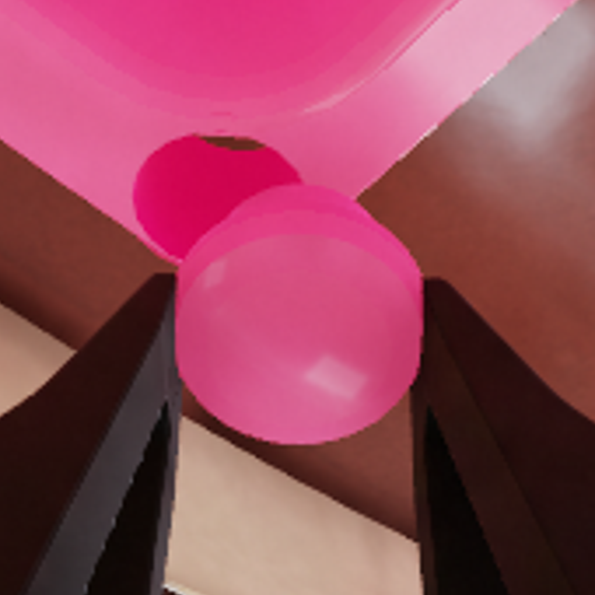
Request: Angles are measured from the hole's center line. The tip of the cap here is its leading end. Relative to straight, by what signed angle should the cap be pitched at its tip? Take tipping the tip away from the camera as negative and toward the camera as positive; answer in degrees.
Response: +13°
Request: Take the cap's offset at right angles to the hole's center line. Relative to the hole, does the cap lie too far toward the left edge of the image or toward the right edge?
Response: It lies too far toward the right edge.
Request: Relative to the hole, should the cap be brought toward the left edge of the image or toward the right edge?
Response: It should be brought toward the left edge.
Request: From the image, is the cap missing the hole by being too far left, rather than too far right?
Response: No
